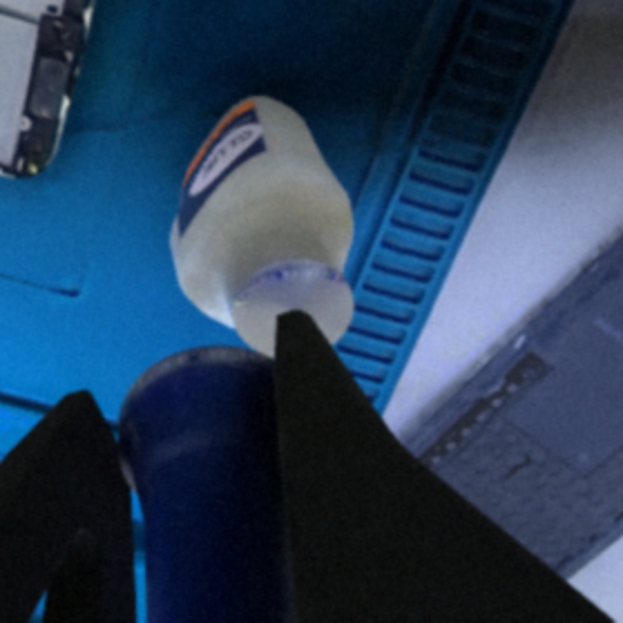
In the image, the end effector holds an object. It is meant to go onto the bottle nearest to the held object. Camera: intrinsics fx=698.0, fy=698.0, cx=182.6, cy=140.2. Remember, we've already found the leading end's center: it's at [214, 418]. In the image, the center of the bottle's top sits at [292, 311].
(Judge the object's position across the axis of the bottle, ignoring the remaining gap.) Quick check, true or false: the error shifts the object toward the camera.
False
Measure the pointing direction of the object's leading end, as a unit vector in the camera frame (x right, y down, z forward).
[0.01, -0.29, 0.96]
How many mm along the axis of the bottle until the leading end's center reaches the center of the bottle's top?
20 mm
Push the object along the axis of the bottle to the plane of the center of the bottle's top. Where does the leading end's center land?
[211, 325]
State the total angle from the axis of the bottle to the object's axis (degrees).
1
